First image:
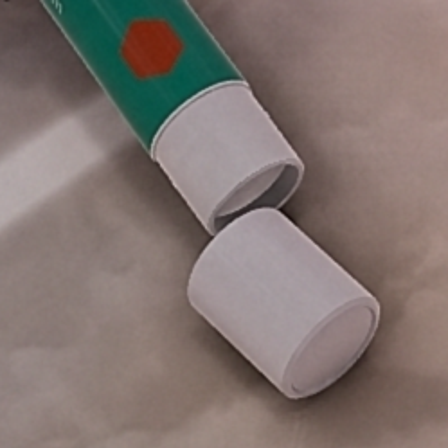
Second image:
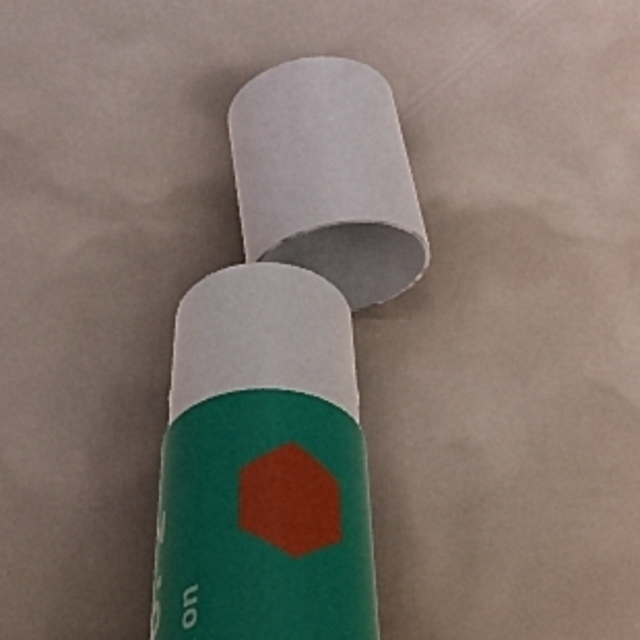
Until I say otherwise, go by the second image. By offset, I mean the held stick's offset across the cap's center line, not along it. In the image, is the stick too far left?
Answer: Yes

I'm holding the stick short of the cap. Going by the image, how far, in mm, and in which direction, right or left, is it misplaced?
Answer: 8.7 mm, left

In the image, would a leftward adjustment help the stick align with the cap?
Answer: No

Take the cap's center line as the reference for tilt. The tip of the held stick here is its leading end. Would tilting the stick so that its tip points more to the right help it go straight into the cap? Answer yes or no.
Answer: no

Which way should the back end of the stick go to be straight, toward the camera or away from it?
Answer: Away from the camera, by 12°.

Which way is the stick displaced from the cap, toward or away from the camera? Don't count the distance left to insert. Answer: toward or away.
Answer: toward

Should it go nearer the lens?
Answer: No

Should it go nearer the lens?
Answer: No
